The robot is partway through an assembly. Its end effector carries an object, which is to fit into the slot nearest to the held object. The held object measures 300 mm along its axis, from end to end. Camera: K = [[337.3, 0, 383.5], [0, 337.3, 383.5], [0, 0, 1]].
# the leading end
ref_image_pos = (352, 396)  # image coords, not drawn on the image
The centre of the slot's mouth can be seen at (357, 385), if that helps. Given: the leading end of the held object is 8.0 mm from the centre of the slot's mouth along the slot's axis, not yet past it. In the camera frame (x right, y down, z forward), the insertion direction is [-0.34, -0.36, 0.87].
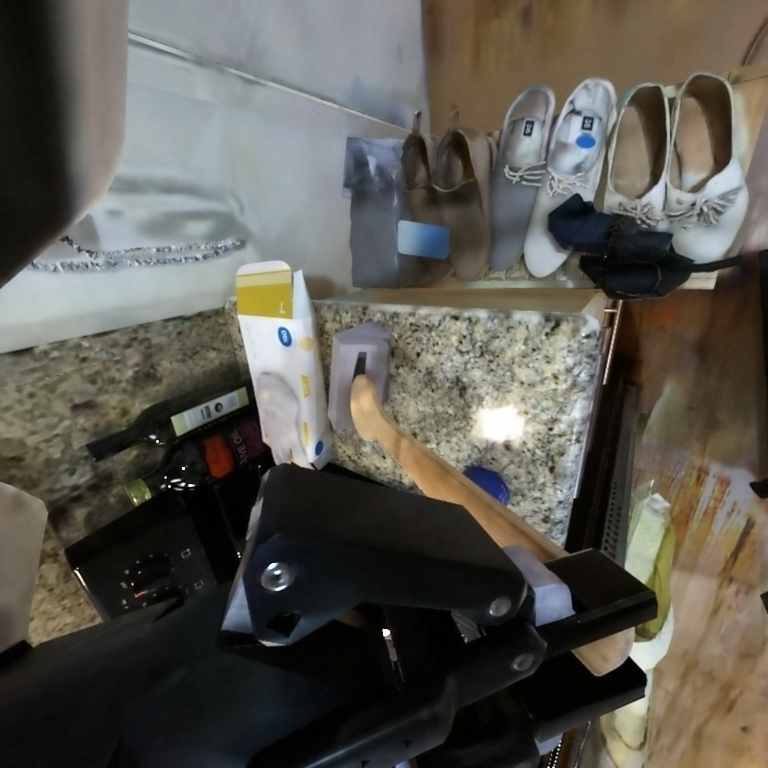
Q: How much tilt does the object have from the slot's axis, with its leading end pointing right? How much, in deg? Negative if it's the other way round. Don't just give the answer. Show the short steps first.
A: Leading end at (352, 396)
50 mm back along its center line: (365, 409)
If it were straight, that would be at (365, 417)
The difference has a component of 0.0 px right
At about 1.01 px/mm, that's 0.0 / 1.01 = 0.0 mm
Its rear end leans asin(0.0 / 50) = 0° that way
So: 0

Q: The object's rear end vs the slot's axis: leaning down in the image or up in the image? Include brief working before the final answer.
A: Leading end at (352, 396)
50 mm back along its center line: (365, 409)
If it were straight, that would be at (365, 417)
The difference has a component of 7.4 px up in the image
At about 0.93 px/mm, that's 7.4 / 0.93 = 8.0 mm
Its rear end leans asin(8.0 / 50) = 9° that way, so its leading end points down in the image
So: Up

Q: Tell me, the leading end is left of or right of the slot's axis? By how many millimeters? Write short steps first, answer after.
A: Leading end at (352, 396), slot at (357, 385)
Gap along the axis ≈ 8.0 mm
Pushed straight in, it lands at (350, 393)
Its miss has a component of 7.6 px left
Scale that way ≈ 0.88 px/mm
Offset = 7.6 / 0.88 = 8.6 mm
So: 8.6 mm left

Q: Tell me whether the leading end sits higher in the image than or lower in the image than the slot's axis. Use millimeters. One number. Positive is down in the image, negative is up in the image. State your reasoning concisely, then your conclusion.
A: Leading end at (352, 396), slot at (357, 385)
Gap along the axis ≈ 8.0 mm
Pushed straight in, it lands at (350, 393)
Its miss has a component of 7.6 px down in the image
Scale that way ≈ 0.82 px/mm
Offset = 7.6 / 0.82 = 9.3 mm
So: 9.3
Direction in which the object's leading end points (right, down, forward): [-0.33, -0.21, 0.92]
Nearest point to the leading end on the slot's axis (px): (359, 387)
